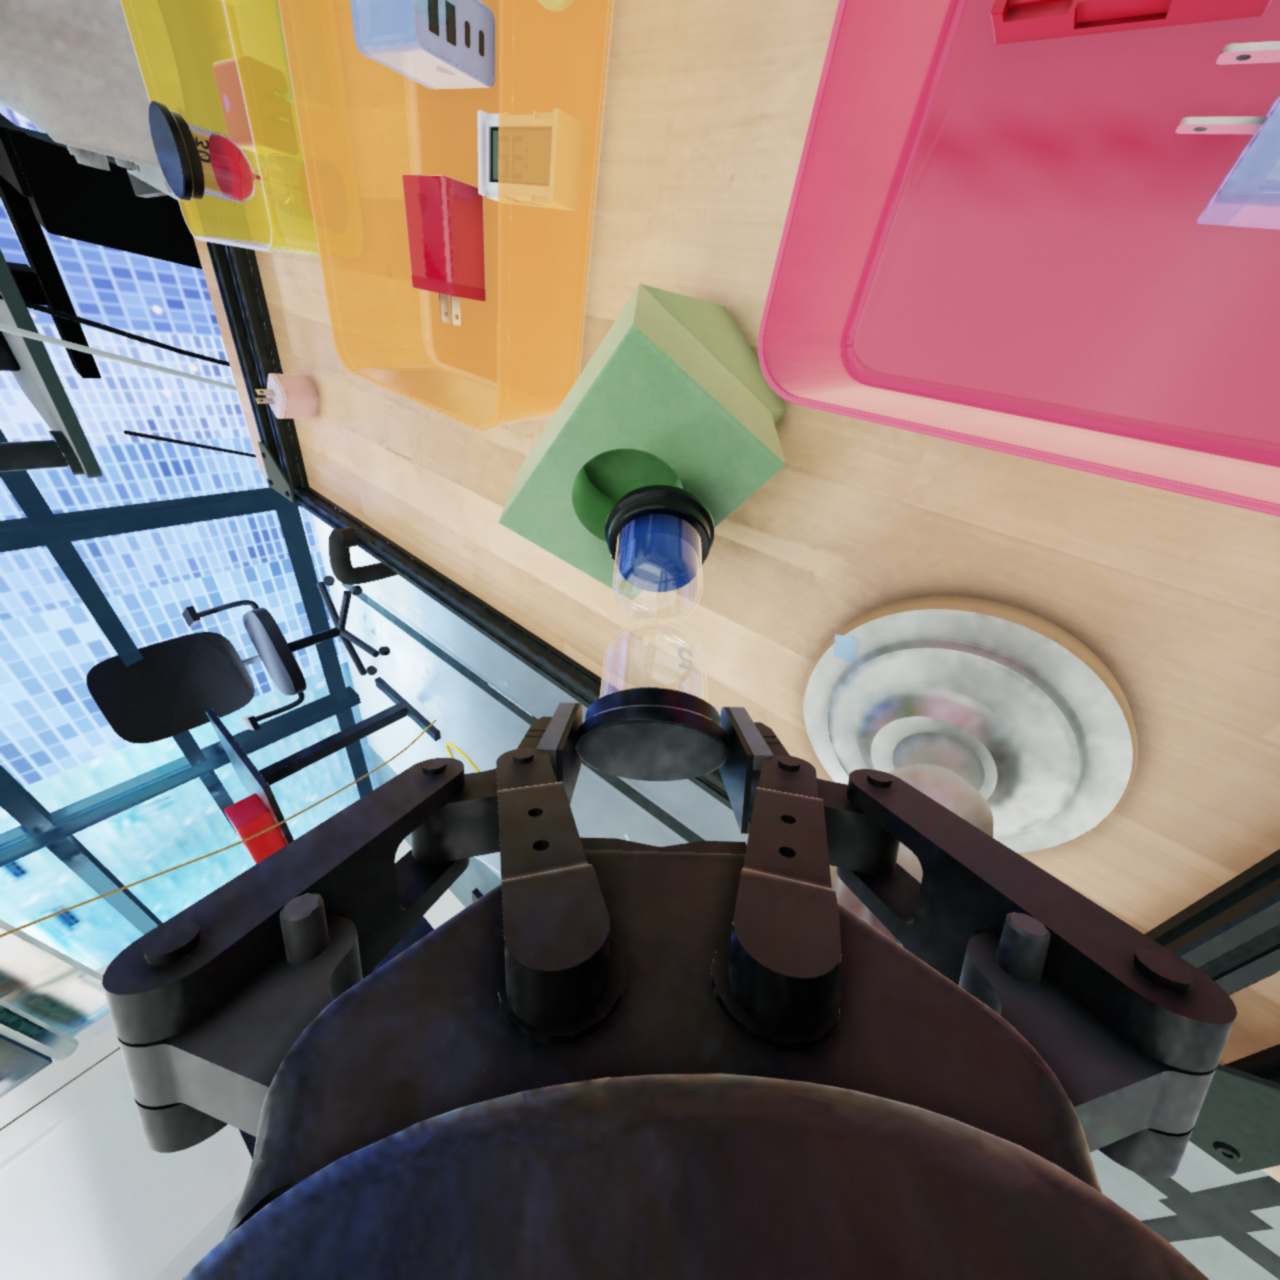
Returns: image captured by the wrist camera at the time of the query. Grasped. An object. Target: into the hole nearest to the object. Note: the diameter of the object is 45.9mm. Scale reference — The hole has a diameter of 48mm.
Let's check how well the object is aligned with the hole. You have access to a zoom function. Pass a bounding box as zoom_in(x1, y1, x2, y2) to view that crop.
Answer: zoom_in(450, 380, 1000, 930)
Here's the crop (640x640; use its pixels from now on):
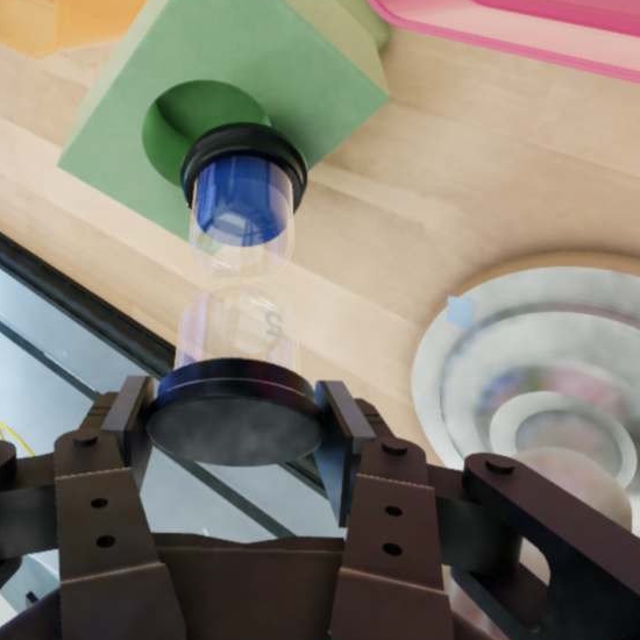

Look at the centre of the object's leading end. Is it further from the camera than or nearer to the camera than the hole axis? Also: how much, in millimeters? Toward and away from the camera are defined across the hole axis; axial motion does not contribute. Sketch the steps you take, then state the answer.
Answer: Leading end at [243, 174], hole at [207, 142]
Gap along the axis ≈ 8.5 mm
Pushed straight in, it lands at [244, 160]
Its miss has a component of 15.7 px further from the camera
Scale that way ≈ 2.29 px/mm
Offset = 15.7 / 2.29 = 6.9 mm
So: further, 6.9 mm

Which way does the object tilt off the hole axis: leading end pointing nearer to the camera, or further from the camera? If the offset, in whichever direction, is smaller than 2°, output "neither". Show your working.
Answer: If it were straight, the object would be seen about 37° from end-on
It's seen about 40° from end-on
Its rear end leans 40 - 37 = 3° further from the camera, so its leading end points nearer to the camera
So: nearer
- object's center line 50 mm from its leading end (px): [240, 280]
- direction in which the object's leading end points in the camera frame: [0.05, -0.81, 0.59]
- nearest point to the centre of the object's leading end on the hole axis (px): [205, 155]
